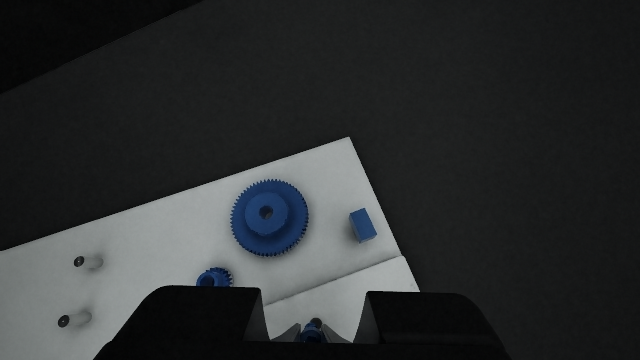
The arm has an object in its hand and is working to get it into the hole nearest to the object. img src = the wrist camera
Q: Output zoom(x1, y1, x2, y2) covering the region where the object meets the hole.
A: zoom(250, 260, 350, 360)
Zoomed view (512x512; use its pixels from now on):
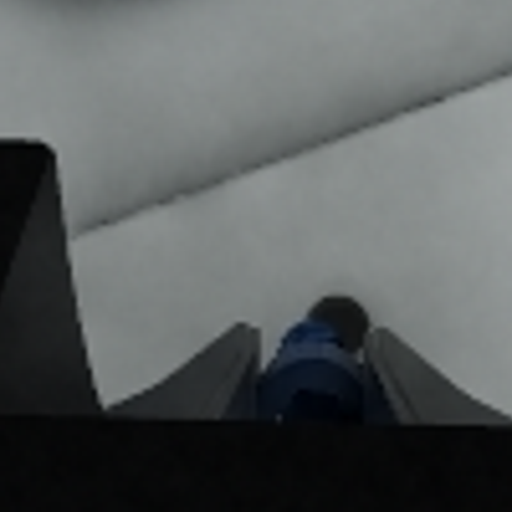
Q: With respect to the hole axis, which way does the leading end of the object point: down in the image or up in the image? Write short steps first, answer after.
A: Leading end at [311, 356]
20 mm back along its center line: [308, 401]
If it were straight, that would be at [297, 387]
The difference has a component of 14.8 px down in the image
At about 10.69 px/mm, that's 14.8 / 10.69 = 1.4 mm
Its back end leans asin(1.4 / 20) = 4° that way, so its leading end points up in the image
Final answer: up
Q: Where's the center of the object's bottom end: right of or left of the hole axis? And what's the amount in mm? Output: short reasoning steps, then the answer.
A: Leading end at [311, 356], hole at [337, 333]
Gap along the axis ≈ 17.5 mm
Pushed straight in, it lands at [321, 334]
Its miss has a component of 16.0 px left
Scale that way ≈ 7.55 px/mm
Offset = 16.0 / 7.55 = 2.1 mm
Final answer: left, 2.1 mm
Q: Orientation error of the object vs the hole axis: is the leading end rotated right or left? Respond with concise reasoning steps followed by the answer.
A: Leading end at [311, 356]
20 mm back along its center line: [308, 401]
If it were straight, that would be at [297, 387]
The difference has a component of 11.7 px right
At about 9.35 px/mm, that's 11.7 / 9.35 = 1.3 mm
Its back end leans asin(1.3 / 20) = 4° that way, so its leading end points left
Final answer: left
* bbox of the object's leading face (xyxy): [277, 319, 344, 394]
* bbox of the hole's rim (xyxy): [303, 295, 370, 371]
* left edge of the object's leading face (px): [276, 356]
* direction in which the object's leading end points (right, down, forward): [-0.02, 0.29, 0.96]
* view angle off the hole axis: 8°
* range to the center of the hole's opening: 20.8 cm
